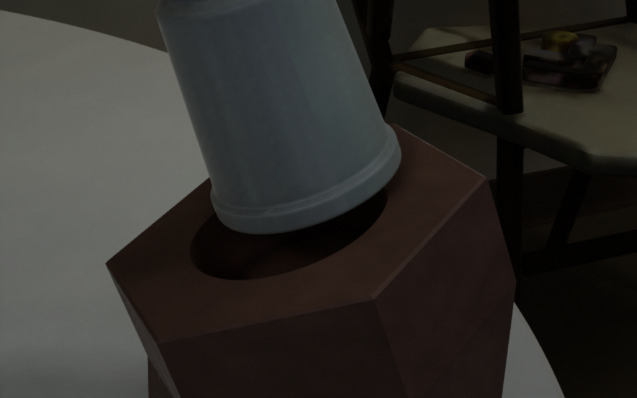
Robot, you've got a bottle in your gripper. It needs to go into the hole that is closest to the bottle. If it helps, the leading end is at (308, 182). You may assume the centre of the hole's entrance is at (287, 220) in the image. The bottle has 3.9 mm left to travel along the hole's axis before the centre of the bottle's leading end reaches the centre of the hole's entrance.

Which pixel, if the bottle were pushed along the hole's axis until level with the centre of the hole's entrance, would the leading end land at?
(313, 196)

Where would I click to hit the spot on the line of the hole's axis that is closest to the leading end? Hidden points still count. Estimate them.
(282, 206)

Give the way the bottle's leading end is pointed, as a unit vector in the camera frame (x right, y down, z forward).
[0.31, 0.85, 0.43]

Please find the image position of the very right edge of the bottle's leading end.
(399, 148)

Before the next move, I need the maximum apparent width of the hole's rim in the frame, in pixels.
208

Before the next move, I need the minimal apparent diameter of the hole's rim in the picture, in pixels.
92

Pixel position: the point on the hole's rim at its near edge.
(303, 267)

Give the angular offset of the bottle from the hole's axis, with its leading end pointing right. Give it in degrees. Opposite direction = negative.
0

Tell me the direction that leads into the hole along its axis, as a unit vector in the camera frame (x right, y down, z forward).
[0.30, 0.85, 0.43]

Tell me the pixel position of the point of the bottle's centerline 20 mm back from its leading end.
(281, 108)

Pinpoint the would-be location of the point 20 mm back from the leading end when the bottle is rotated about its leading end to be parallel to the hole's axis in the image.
(282, 108)

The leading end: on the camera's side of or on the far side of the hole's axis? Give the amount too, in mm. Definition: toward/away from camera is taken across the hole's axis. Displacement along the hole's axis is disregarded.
7.4 mm to the far side

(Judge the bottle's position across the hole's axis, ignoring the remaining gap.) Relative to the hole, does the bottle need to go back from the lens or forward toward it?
Forward toward the lens, 7.4 mm.

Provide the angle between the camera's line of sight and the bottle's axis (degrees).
65

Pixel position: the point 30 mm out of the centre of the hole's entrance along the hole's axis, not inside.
(245, 106)

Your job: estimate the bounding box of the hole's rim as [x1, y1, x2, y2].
[190, 167, 387, 279]
